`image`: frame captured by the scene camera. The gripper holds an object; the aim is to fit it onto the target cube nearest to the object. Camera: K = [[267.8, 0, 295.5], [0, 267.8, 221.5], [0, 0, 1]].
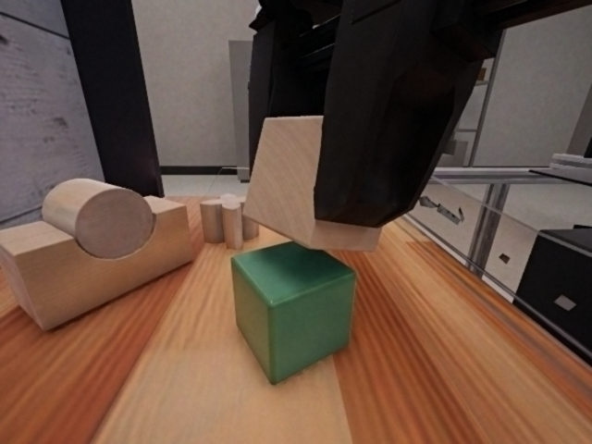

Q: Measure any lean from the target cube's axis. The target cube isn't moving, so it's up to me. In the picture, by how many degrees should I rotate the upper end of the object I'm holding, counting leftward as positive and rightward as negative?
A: 14°
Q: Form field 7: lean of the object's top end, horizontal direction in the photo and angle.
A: Right, 14°
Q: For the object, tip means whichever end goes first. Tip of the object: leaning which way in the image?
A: Left
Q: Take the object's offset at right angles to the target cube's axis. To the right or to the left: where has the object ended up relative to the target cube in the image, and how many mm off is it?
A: To the right, 5 mm
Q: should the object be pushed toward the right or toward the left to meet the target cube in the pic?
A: toward the left
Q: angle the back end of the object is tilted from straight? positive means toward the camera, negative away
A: -14°
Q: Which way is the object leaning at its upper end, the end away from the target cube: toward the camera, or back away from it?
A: Back away from it
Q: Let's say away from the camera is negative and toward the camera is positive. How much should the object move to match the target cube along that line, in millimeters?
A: +2 mm
